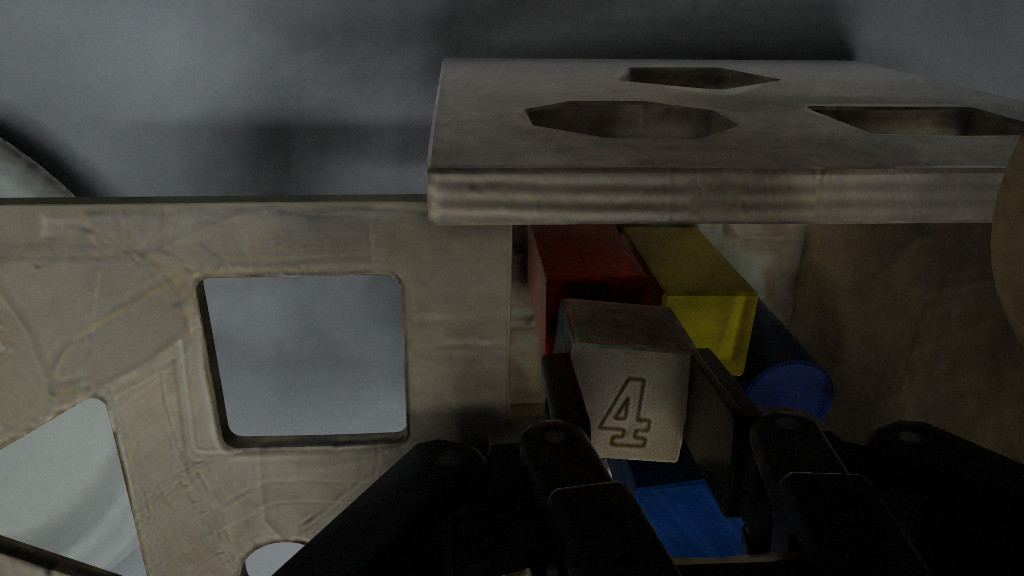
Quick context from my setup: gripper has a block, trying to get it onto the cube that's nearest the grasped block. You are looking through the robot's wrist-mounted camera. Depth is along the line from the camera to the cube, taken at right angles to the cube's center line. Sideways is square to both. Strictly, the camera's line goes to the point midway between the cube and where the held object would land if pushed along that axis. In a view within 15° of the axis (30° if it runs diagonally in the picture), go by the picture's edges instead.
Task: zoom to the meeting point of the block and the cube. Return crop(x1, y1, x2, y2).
crop(520, 180, 750, 410)
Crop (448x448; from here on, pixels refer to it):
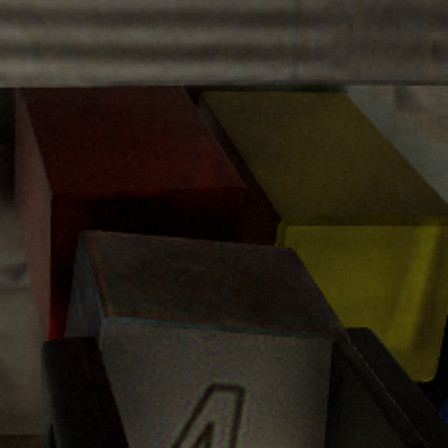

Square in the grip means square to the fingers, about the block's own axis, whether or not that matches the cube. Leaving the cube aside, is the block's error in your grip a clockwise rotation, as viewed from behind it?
Yes

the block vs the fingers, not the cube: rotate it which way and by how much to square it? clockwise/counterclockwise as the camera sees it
counterclockwise, 8°

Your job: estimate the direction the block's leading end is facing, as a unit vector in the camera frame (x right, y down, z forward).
[-0.04, -0.36, 0.93]

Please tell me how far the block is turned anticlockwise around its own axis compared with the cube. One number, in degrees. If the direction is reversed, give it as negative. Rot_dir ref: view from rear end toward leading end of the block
-7

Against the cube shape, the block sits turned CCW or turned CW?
CW

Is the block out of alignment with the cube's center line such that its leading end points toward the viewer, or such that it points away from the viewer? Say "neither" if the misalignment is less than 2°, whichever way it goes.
away

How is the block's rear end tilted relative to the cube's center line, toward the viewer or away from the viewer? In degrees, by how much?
toward, 4°

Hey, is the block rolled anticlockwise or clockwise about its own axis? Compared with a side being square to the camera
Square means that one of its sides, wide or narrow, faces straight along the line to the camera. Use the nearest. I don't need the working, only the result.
clockwise

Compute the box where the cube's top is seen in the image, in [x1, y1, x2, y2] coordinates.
[48, 187, 251, 370]

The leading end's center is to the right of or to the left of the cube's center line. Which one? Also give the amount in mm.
right, 0.3 mm

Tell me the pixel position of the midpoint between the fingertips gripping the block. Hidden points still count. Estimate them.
[203, 402]

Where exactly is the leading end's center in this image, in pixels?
[171, 336]

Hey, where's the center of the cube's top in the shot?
[147, 281]

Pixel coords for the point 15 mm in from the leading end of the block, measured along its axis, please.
[191, 388]

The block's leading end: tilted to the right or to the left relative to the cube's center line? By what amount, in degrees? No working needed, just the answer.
0°

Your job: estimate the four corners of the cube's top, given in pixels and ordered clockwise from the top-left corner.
[50, 194], [251, 187], [238, 362], [48, 370]

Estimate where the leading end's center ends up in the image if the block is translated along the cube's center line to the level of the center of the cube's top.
[149, 280]
